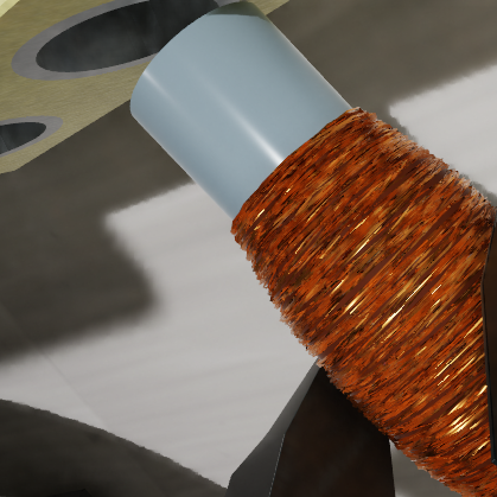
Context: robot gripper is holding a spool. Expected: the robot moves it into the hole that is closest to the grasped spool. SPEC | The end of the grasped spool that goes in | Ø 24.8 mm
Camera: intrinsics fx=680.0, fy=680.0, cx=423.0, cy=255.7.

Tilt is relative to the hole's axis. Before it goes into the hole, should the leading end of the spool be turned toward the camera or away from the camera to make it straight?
toward

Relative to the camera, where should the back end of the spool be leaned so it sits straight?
Away from the camera

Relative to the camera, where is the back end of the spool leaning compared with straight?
Toward the camera

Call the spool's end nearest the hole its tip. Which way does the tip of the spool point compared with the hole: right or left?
Left

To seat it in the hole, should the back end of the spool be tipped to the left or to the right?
left

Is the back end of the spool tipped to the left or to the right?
right

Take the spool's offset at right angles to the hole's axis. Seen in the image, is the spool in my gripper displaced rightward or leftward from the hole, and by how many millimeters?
Rightward, 7.2 mm
